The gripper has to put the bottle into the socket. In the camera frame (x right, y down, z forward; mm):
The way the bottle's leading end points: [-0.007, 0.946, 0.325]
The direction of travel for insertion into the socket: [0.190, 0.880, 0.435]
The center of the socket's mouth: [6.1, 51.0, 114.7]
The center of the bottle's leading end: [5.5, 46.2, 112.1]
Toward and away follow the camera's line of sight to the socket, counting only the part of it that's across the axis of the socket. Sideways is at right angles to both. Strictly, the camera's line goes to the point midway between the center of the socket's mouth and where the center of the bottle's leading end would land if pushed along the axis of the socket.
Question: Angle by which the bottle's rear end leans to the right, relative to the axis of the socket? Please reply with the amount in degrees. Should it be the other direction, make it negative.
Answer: +12
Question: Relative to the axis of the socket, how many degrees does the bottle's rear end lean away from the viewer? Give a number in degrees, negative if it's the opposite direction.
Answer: +6
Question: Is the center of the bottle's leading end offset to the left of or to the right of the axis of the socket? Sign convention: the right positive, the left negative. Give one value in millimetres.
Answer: 0
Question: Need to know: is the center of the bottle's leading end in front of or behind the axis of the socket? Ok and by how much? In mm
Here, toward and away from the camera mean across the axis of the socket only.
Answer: 0 mm
